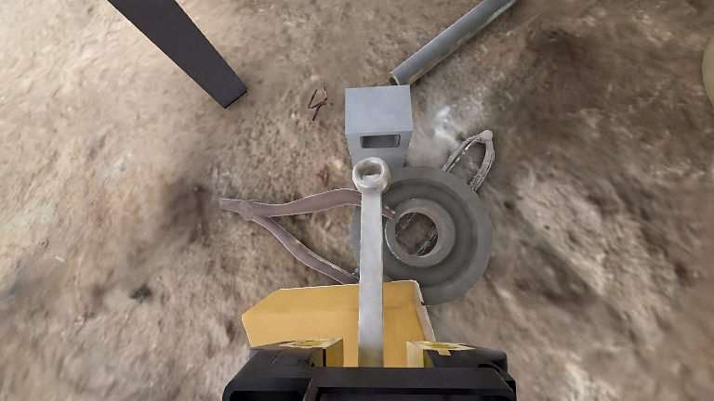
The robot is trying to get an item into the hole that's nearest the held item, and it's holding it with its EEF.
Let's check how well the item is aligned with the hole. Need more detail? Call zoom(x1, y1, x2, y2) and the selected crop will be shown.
zoom(270, 110, 460, 300)
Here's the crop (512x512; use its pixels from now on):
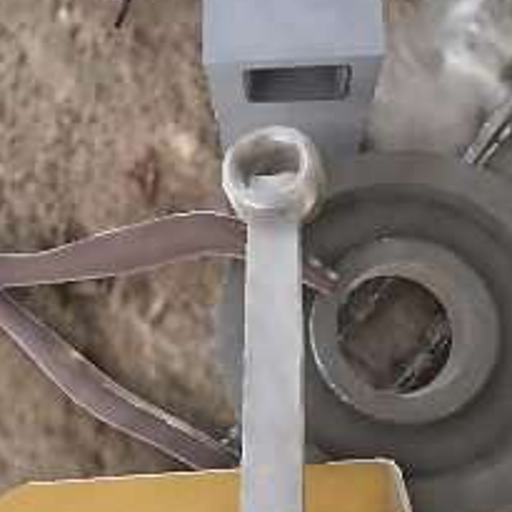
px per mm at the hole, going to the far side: 1.6
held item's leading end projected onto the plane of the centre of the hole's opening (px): [271, 78]
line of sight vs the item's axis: 53°
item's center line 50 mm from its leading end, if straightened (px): [277, 308]
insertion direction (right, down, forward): [-0.01, -0.96, 0.26]

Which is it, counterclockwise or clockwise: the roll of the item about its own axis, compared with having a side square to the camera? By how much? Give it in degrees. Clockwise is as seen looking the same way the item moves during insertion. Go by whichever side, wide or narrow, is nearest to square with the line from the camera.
counterclockwise, 10°
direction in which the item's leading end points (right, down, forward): [0.01, -0.88, 0.47]
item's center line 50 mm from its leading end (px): [276, 296]

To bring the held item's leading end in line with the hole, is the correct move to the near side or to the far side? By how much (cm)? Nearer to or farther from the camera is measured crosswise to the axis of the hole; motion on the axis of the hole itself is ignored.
far side, 0.48 cm
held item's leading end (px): [273, 140]

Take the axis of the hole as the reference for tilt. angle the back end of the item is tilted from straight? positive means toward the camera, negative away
+13°
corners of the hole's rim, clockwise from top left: [246, 70], [348, 65], [342, 98], [249, 101]

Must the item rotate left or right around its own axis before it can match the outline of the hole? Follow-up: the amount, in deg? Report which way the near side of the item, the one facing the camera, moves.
right, 9°

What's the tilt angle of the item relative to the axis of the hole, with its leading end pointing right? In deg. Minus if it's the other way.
0
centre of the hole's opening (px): [296, 84]
